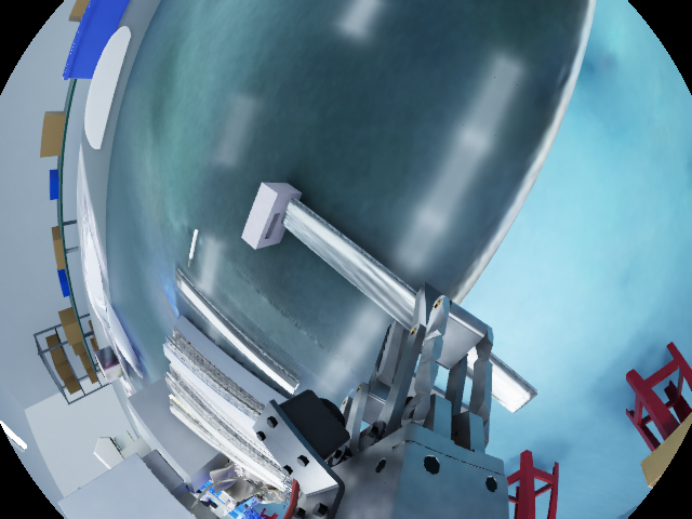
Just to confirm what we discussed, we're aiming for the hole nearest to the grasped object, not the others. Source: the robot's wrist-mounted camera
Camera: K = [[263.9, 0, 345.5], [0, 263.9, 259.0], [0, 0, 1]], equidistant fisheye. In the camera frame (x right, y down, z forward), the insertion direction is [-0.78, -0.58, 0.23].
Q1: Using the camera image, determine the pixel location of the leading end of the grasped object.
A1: (288, 210)
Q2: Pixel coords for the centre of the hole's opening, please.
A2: (272, 226)
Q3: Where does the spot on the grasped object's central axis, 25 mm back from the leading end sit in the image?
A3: (306, 225)
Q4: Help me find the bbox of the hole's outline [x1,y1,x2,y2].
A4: [264, 212, 280, 239]
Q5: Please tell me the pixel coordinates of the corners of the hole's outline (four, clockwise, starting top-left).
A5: (274, 213), (280, 212), (269, 238), (264, 239)
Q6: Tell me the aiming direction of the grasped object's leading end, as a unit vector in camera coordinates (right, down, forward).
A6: [-0.74, -0.60, 0.30]
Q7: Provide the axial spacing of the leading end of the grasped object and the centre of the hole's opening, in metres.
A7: 0.0026
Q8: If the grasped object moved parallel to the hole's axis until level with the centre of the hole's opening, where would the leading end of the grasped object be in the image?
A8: (286, 209)
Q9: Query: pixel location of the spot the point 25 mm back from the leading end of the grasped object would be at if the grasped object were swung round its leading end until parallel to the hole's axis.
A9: (307, 225)
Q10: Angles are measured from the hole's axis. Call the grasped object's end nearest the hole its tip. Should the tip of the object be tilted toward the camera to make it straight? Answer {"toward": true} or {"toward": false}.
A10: {"toward": true}
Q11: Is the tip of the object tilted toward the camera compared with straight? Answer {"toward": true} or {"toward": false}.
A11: {"toward": false}
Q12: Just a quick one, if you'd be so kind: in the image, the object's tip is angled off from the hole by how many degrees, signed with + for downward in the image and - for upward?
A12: -2°
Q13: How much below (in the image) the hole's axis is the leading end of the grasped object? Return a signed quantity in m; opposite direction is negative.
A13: -0.0201
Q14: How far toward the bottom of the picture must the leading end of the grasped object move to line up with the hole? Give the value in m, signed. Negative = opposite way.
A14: 0.0201
